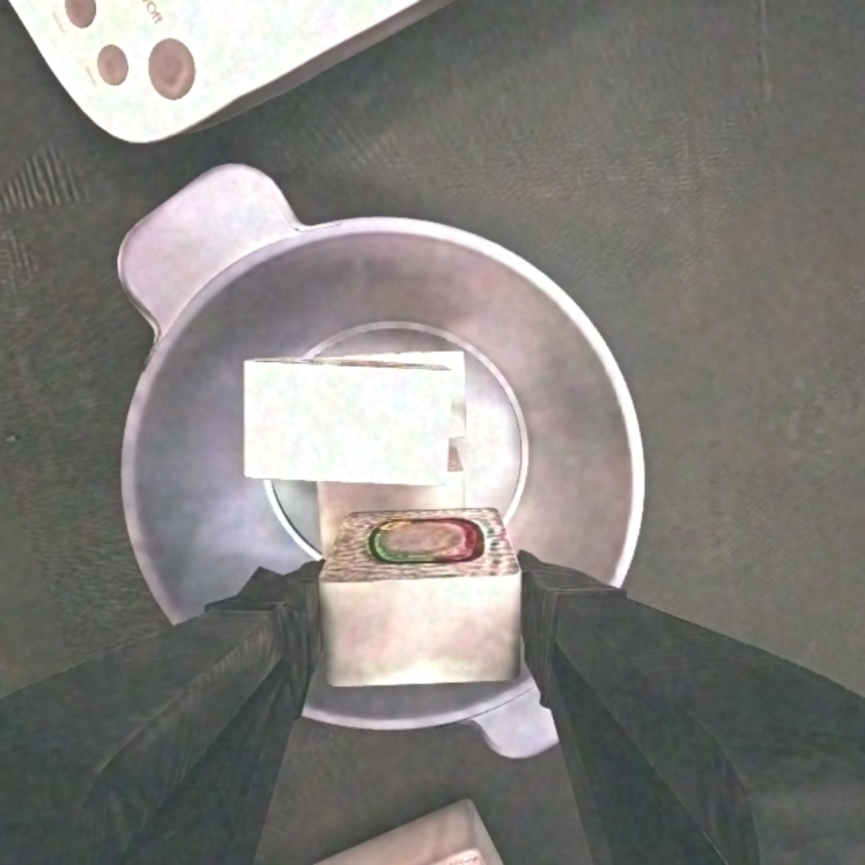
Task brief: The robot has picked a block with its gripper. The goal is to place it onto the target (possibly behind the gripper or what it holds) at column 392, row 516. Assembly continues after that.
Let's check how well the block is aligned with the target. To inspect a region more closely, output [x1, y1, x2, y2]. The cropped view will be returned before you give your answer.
[260, 370, 630, 740]
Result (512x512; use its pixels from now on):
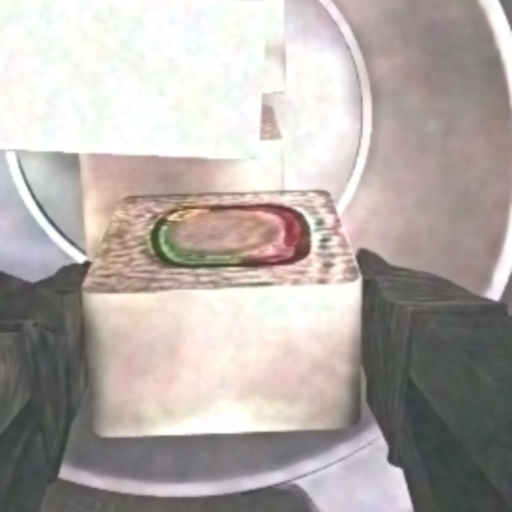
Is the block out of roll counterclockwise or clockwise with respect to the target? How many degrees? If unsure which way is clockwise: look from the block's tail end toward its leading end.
clockwise, 1 degree
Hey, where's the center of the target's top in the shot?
(184, 202)
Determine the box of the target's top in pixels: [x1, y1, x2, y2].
[79, 138, 286, 264]
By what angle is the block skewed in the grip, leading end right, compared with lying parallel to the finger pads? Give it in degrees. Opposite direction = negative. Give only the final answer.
0
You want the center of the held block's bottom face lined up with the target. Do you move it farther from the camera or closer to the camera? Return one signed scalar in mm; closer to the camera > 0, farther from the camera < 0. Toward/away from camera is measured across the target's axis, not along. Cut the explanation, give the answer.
+7.6
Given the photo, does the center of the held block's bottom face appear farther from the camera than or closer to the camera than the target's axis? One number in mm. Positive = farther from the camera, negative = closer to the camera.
+7.6
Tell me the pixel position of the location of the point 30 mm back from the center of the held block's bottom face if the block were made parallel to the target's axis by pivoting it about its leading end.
(232, 322)
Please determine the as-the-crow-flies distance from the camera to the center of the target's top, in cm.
14.2 cm
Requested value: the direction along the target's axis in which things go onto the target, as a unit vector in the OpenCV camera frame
[-0.04, -0.15, 0.99]
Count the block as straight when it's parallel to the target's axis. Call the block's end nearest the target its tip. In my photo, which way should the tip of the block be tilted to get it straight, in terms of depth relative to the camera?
Away from the camera
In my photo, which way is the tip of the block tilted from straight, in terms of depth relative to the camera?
Toward the camera
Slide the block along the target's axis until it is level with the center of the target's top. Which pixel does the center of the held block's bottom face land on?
(227, 242)
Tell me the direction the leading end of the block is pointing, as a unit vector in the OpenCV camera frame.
[-0.01, -0.21, 0.98]
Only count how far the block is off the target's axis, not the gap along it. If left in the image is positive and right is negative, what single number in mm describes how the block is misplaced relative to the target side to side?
-8.0 mm
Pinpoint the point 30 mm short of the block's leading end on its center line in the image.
(227, 334)
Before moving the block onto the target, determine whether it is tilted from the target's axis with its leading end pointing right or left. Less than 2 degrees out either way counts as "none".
none
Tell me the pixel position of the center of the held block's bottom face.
(227, 247)
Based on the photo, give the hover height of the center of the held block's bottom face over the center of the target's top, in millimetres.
2.3 mm
